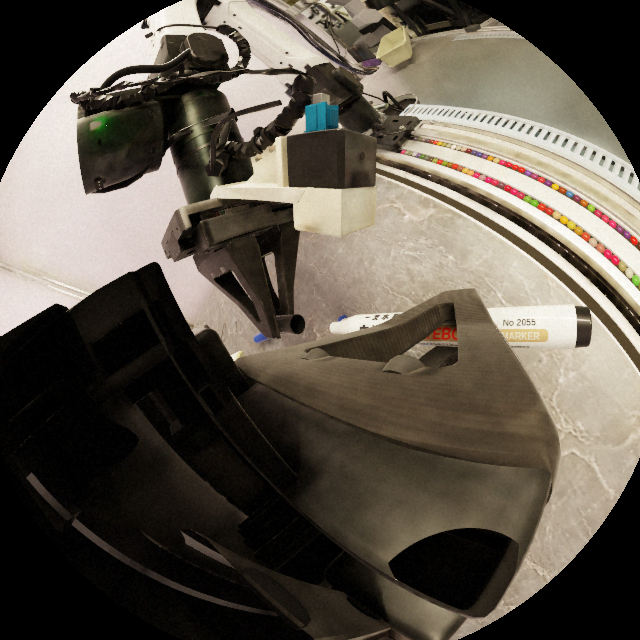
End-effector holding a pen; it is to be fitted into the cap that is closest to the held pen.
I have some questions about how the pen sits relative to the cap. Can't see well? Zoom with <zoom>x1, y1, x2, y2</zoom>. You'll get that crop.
<zoom>280, 270, 390, 380</zoom>
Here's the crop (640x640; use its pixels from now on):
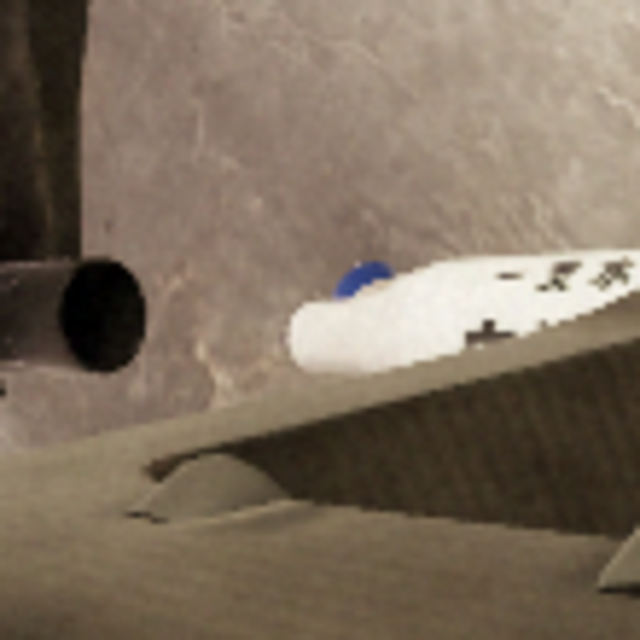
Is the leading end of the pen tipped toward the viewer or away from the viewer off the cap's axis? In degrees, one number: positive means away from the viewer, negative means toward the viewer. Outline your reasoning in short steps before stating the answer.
Leading end at (283, 336)
20 mm back along its center line: (422, 337)
If it were straight, that would be at (441, 336)
The difference has a component of 17.3 px toward the viewer
At about 6.69 px/mm, that's 17.3 / 6.69 = 2.6 mm
Its back end leans asin(2.6 / 20) = 7° that way, so its leading end points away from the viewer
So: +7
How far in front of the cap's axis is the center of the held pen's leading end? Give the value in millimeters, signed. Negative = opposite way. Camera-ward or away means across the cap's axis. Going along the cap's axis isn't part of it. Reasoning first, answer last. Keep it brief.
Leading end at (283, 336), cap at (103, 316)
Gap along the axis ≈ 32.3 mm
Pushed straight in, it lands at (84, 337)
Its miss has a component of 19.3 px toward the viewer
Scale that way ≈ 6.58 px/mm
Offset = 19.3 / 6.58 = 2.9 mm
So: +2.9
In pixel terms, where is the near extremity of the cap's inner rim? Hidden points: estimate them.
(62, 316)
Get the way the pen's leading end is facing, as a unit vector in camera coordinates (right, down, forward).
[-0.60, 0.02, 0.80]
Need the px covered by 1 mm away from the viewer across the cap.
6.5
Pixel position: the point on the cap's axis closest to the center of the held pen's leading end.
(302, 312)
